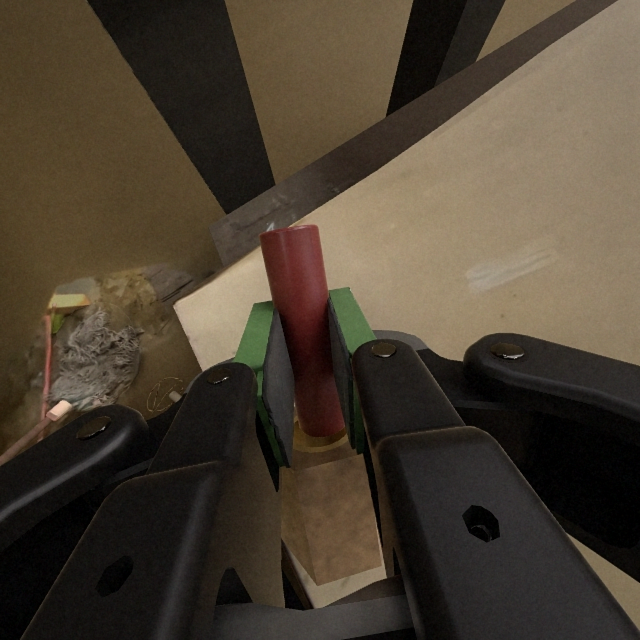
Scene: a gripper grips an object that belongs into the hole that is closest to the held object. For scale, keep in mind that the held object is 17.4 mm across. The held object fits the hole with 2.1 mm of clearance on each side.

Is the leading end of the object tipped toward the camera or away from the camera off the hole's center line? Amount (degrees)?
Away, 4 degrees

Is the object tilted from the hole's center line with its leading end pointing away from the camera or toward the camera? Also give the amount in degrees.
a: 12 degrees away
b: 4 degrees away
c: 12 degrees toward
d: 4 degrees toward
b

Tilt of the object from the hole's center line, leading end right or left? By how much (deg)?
Right, 1 degree

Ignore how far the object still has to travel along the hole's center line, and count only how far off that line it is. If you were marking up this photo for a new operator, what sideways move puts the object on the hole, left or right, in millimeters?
Left, 2 mm

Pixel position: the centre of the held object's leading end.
[323, 421]

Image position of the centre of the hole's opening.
[320, 426]

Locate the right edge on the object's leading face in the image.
[347, 416]

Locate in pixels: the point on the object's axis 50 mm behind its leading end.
[298, 283]

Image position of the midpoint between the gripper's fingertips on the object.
[307, 325]

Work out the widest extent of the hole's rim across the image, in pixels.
61 px

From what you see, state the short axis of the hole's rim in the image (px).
36 px

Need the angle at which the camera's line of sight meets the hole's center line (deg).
57 degrees

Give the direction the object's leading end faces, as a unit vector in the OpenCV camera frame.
[0.16, 0.95, 0.27]

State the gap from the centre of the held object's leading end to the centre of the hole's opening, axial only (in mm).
2 mm

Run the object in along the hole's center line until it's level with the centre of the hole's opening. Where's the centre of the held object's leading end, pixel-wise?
[324, 426]

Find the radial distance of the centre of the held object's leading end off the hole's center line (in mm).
2 mm
